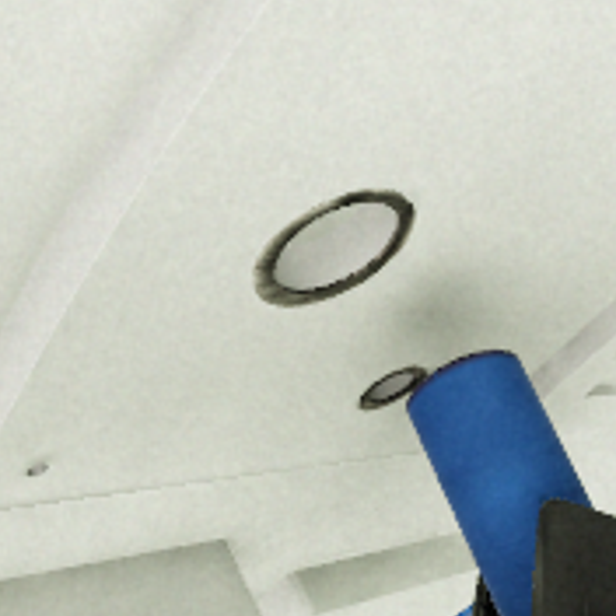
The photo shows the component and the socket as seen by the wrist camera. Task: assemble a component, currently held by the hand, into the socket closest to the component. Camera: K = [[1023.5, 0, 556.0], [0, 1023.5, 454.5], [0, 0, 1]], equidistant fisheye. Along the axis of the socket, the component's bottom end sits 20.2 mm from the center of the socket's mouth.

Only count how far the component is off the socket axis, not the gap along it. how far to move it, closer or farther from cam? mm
closer, 9 mm
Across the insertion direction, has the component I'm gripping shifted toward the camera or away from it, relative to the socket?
It has shifted away from the camera.
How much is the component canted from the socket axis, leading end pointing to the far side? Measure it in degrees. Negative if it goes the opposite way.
+3
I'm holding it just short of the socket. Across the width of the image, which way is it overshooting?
To the right.
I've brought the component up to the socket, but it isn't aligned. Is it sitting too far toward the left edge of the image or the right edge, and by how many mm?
The right edge, 5 mm
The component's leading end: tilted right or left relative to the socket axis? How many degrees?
right, 5°
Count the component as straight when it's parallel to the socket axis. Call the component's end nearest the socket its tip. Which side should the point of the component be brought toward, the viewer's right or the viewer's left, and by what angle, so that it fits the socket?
The viewer's left, 5°
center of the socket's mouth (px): [337, 249]
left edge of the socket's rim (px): [277, 285]
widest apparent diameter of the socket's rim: 138 px
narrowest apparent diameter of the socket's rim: 69 px
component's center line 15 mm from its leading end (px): [511, 485]
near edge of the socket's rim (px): [318, 218]
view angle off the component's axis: 67°
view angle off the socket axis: 60°
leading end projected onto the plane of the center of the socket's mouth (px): [390, 260]
